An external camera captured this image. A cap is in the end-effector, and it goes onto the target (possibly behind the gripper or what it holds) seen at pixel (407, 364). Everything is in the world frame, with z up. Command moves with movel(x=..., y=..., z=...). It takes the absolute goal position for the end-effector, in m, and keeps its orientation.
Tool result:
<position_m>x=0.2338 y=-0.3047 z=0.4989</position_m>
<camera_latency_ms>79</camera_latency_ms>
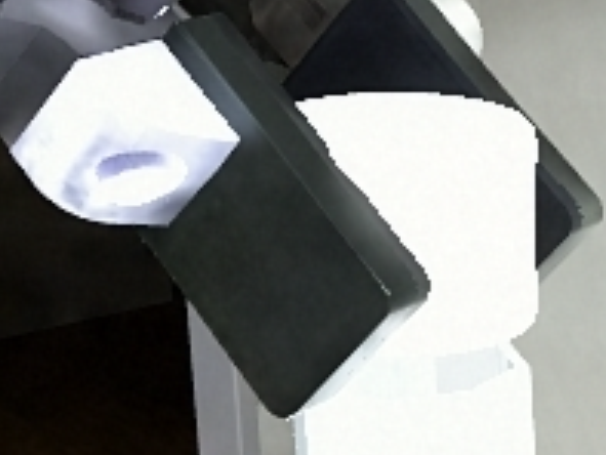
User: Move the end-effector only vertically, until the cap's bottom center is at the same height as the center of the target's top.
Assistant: movel(x=0.2338, y=-0.3047, z=0.4932)

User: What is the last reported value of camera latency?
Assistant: 79 ms
